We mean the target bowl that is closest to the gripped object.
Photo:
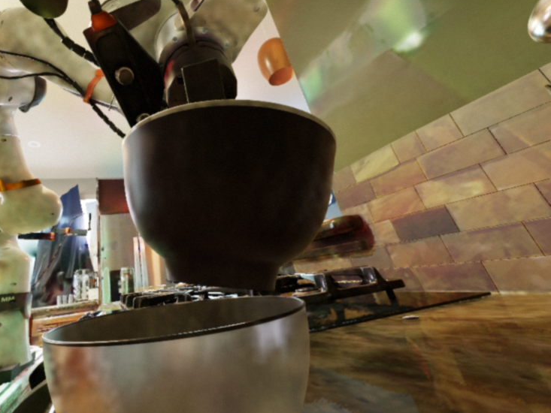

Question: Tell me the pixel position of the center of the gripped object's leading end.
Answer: (218, 284)
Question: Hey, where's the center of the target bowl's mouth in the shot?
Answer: (174, 312)
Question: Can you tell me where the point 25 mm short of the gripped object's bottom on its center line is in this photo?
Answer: (219, 233)
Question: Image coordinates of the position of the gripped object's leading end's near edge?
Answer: (224, 287)
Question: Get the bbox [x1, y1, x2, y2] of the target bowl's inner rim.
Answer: [45, 296, 302, 342]
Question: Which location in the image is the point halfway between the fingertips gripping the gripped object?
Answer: (227, 203)
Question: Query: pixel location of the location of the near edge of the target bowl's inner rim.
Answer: (159, 337)
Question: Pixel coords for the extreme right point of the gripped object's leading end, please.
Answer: (272, 288)
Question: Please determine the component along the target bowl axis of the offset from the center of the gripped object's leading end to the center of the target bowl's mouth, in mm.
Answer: 11
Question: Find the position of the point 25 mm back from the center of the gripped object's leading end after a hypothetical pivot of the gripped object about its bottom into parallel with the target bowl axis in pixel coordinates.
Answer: (209, 234)
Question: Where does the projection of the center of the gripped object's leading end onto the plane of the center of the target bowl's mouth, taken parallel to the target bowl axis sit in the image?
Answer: (223, 308)
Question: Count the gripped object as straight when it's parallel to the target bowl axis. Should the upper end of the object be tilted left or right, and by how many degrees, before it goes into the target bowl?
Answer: Left, 11 degrees
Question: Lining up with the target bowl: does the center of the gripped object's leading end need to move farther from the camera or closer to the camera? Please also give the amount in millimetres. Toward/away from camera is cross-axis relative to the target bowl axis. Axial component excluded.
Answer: Unclear from this view: probably between 2 mm closer and 14 mm farther. I'd look again from closer, or from another side.
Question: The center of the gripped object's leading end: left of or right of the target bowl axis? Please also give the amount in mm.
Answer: 24 mm right
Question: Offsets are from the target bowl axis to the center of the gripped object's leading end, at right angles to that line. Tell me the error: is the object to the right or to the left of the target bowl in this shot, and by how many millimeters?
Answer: To the right, 24 millimeters
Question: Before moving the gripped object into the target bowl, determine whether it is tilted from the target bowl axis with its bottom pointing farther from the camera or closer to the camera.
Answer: farther
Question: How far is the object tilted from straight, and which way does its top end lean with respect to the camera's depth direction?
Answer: 3 degrees, top end toward the camera
